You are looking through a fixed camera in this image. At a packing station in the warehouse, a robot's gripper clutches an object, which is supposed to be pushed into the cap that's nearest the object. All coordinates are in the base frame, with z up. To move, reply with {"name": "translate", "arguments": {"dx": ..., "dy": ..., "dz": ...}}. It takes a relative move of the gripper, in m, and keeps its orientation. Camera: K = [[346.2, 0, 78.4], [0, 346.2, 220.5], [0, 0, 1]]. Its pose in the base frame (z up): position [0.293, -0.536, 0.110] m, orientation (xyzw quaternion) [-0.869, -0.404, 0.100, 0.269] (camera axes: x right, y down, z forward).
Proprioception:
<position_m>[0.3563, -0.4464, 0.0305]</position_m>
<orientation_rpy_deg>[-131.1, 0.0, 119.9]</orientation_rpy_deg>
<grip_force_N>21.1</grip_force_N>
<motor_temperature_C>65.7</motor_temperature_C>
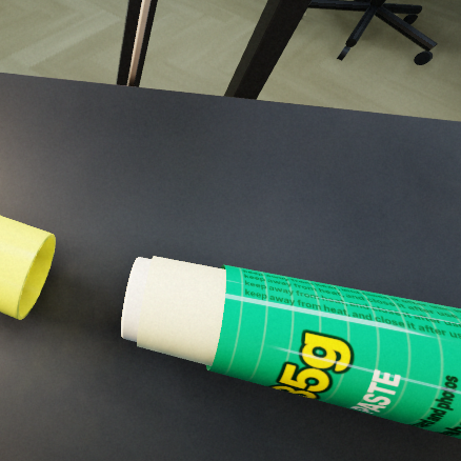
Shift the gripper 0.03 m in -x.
{"name": "translate", "arguments": {"dx": -0.0300, "dy": 0.0000, "dz": 0.0000}}
